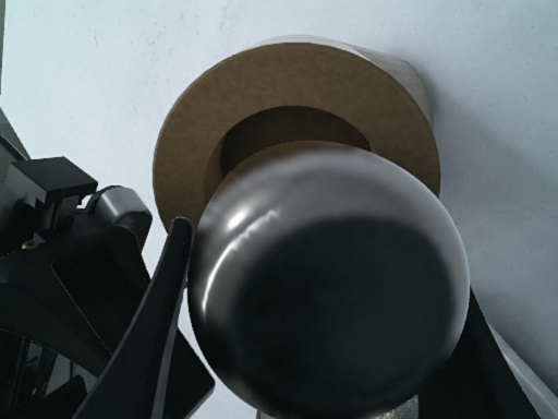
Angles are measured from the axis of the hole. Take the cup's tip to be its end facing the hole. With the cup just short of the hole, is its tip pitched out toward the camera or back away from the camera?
Back away from the camera
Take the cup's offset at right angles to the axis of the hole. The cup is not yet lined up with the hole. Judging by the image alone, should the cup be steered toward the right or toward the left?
Toward the left
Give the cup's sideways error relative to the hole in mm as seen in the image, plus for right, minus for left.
+2 mm
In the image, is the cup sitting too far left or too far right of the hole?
Right
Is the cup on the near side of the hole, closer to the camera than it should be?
No
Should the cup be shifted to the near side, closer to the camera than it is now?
Yes
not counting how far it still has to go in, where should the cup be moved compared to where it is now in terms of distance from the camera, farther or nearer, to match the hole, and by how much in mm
nearer, 8 mm
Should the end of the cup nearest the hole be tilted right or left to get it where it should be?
right
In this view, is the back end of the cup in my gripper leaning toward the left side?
No
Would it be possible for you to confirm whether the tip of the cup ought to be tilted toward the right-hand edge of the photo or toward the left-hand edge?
It ought to be tilted toward the right-hand edge.
